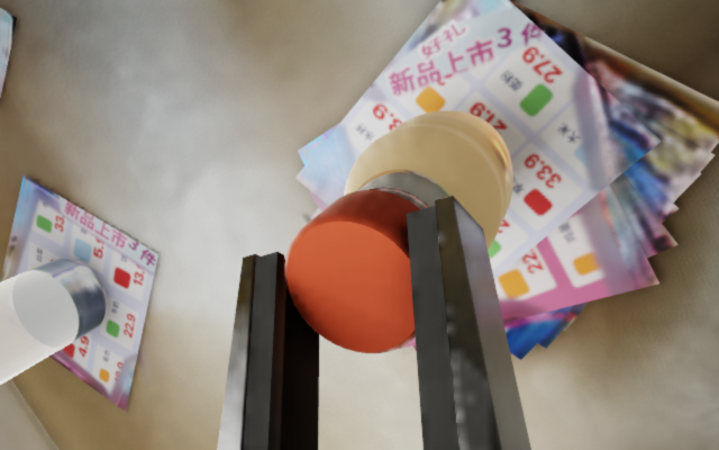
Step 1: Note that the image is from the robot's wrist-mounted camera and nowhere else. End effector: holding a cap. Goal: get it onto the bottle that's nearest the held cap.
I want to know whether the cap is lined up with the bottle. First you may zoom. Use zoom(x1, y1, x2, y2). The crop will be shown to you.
zoom(270, 110, 500, 340)
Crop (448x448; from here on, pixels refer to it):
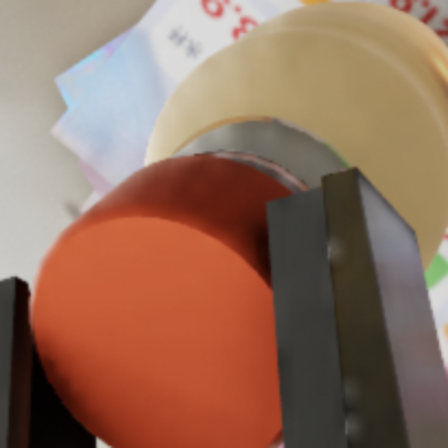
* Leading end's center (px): (211, 285)
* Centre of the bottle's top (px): (230, 260)
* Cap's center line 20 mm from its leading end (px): (159, 349)
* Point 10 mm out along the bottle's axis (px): (211, 282)
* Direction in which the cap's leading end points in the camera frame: [0.36, -0.37, 0.86]
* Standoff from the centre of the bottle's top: 6.4 mm
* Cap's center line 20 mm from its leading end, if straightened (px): (167, 337)
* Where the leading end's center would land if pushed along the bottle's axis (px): (222, 271)

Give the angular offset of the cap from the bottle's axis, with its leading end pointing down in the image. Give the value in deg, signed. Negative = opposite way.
-6

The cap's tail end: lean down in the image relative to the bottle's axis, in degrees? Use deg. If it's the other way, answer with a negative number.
6

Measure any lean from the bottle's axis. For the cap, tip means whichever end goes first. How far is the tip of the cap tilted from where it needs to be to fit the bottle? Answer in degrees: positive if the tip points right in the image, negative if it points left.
+3°

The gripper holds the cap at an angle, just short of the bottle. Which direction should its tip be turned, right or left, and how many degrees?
Left, 3 degrees

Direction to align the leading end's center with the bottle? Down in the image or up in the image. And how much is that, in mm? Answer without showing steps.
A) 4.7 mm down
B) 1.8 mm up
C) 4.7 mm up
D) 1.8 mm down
B
